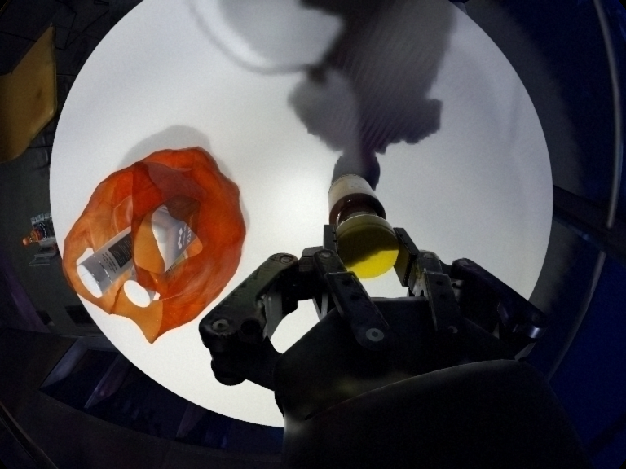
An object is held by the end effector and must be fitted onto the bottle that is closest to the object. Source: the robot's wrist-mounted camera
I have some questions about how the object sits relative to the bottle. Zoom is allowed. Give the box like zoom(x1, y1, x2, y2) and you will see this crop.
zoom(270, 120, 440, 290)
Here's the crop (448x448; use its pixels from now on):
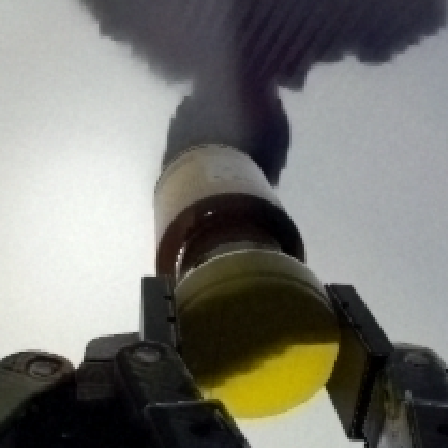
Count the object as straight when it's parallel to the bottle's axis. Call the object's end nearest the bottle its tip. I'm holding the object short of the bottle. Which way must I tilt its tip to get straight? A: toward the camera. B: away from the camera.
B
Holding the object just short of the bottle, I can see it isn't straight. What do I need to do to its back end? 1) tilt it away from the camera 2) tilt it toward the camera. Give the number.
2
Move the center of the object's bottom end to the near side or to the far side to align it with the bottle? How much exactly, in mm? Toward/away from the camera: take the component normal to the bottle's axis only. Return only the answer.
Far side, 12 mm
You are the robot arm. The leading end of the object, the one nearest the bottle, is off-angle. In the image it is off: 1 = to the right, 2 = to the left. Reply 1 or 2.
1
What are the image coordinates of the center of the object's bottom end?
x=247, y=319
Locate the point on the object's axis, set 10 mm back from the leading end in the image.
x=253, y=346
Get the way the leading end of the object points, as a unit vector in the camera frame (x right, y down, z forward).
[0.03, -0.60, 0.80]
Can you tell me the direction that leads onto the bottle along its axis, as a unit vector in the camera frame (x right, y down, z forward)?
[0.04, -0.42, 0.91]
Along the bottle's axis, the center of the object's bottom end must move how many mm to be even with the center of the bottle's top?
37 mm
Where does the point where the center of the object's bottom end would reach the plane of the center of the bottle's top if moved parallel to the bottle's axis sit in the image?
x=230, y=263
